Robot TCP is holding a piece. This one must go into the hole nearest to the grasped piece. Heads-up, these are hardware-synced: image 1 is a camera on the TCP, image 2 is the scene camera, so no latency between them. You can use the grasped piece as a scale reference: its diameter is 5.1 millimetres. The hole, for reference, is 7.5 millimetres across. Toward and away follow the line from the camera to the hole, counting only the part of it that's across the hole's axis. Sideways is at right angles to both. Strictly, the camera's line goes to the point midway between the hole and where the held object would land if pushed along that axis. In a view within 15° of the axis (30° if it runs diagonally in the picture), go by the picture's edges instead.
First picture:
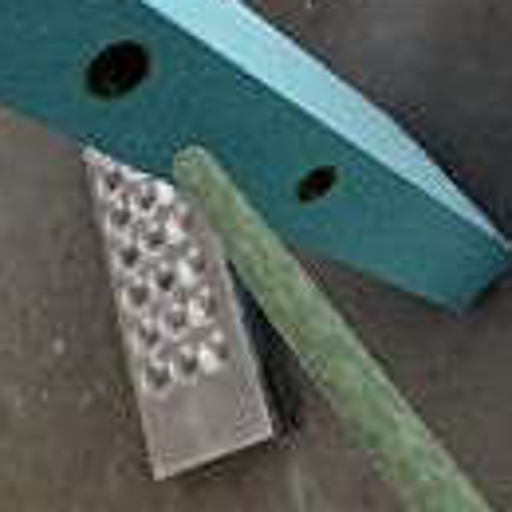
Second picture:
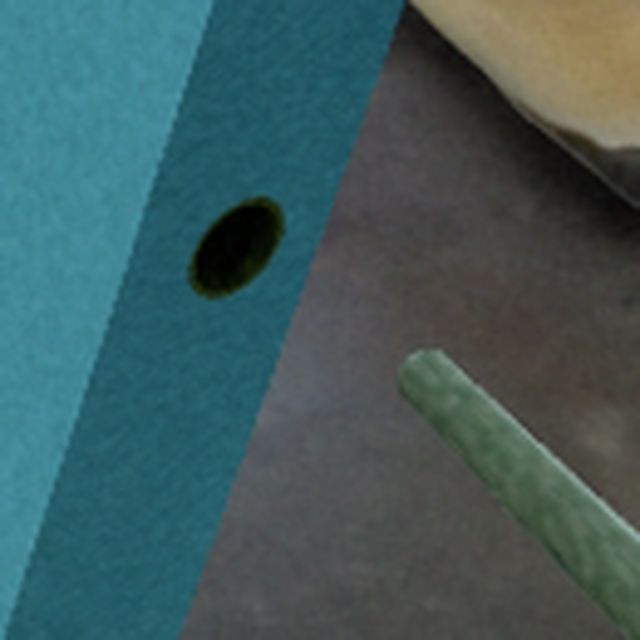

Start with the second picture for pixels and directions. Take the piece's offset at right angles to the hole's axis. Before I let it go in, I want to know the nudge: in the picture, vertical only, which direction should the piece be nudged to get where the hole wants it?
Down
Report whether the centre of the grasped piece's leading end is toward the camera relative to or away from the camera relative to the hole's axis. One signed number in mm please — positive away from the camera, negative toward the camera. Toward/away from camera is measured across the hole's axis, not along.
0.1
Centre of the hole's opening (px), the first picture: (118, 70)
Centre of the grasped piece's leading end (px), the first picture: (184, 155)
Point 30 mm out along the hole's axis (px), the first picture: (246, 254)
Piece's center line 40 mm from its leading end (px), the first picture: (420, 471)
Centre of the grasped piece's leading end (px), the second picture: (411, 364)
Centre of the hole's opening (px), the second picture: (237, 248)
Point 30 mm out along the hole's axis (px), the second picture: (511, 498)
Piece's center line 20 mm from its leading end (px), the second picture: (600, 553)
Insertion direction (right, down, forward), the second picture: [-0.63, -0.48, 0.61]
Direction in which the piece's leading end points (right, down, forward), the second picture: [-0.61, -0.52, 0.60]
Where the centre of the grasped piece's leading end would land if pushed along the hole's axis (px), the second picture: (257, 226)
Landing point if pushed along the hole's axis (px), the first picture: (116, 57)
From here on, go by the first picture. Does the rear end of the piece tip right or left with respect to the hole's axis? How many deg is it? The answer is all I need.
0 degrees
